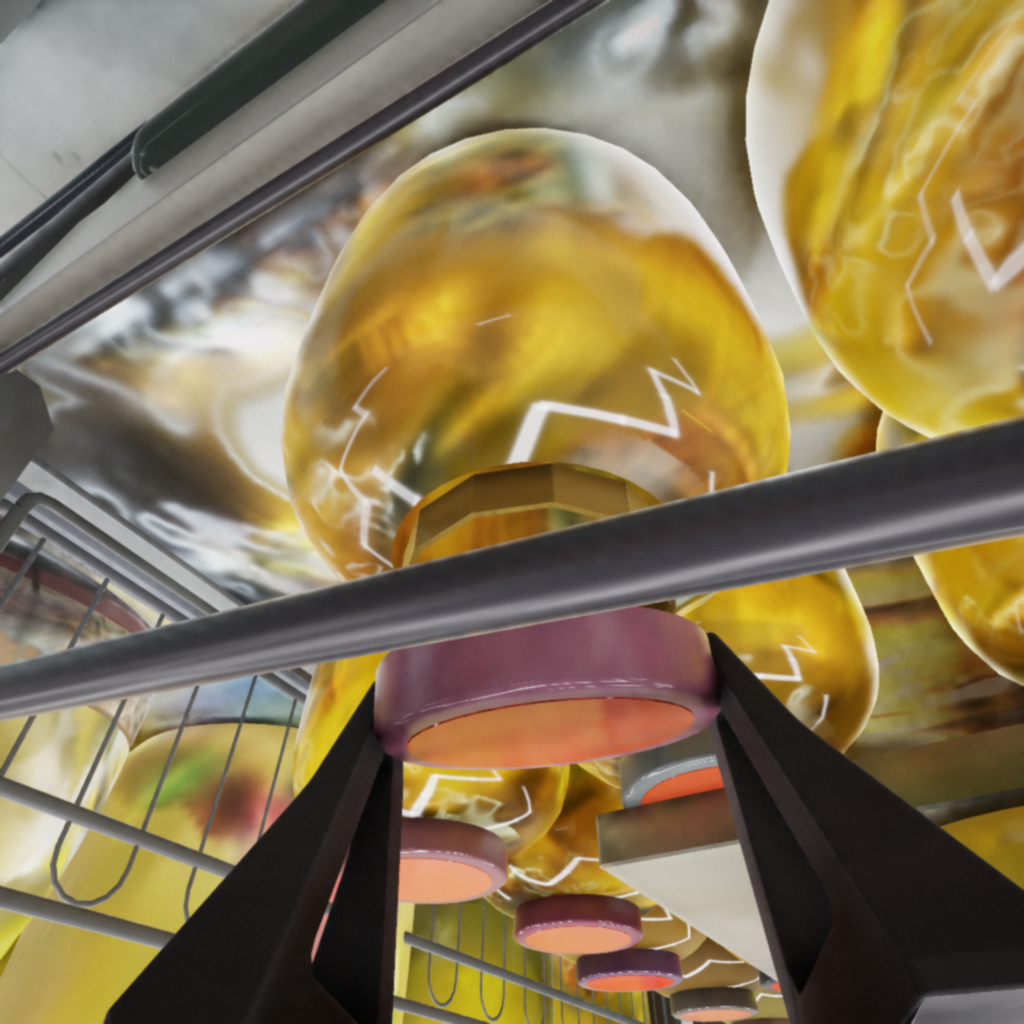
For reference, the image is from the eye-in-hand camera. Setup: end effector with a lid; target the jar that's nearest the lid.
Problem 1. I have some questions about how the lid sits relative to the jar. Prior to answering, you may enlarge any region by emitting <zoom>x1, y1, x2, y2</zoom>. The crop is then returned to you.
<zoom>220, 390, 740, 910</zoom>
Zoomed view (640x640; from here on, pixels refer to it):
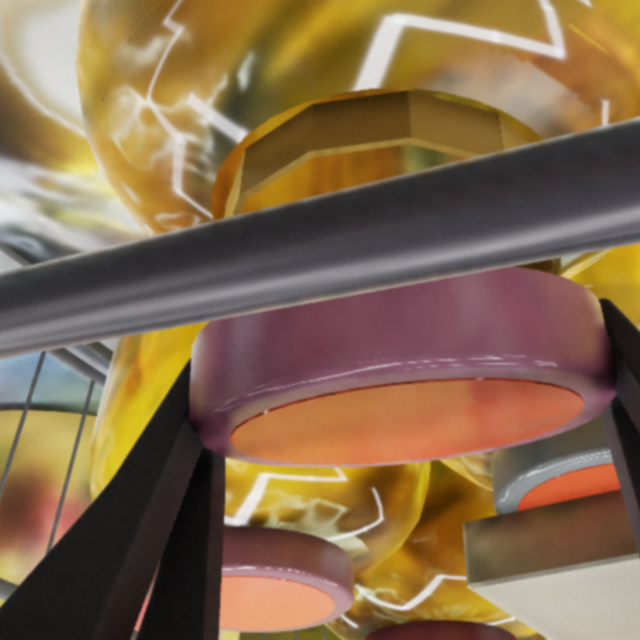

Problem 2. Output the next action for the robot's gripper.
Swing the lid's rear end 4 deg left and 14 deg closer to the camera, pivoting on its leading end. Shift the lid 8.8 mm closer to the camera. Then guide it straight on.
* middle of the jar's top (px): x=393, y=258
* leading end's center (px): x=397, y=343
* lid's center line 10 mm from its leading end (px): x=404, y=399
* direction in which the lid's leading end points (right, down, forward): [-0.09, -0.86, 0.51]
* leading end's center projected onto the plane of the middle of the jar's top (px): x=395, y=286
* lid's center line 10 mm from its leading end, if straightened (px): x=399, y=394
